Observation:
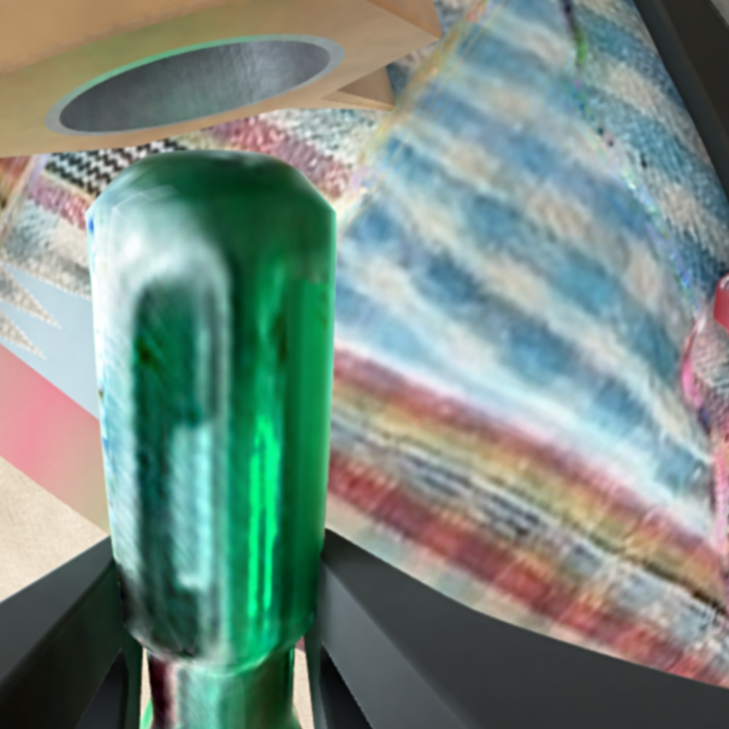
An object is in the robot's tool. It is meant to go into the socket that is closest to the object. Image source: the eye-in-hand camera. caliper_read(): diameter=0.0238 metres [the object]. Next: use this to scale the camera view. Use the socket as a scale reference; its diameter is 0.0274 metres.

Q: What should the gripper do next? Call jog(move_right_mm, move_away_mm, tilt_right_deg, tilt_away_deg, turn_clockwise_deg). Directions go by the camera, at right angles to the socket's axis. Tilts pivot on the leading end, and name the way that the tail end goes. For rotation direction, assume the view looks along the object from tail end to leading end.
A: jog(0.1, 1.5, 13, 1, 0)
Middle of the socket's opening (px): (195,91)
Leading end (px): (210,159)
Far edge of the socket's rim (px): (201,116)
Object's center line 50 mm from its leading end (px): (215,623)
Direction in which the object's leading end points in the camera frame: [0.00, -0.99, -0.12]

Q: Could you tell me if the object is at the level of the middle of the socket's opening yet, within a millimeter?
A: No
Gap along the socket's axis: 7.2 mm
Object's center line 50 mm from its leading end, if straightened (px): (316,608)
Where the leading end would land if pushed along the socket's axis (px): (193,88)
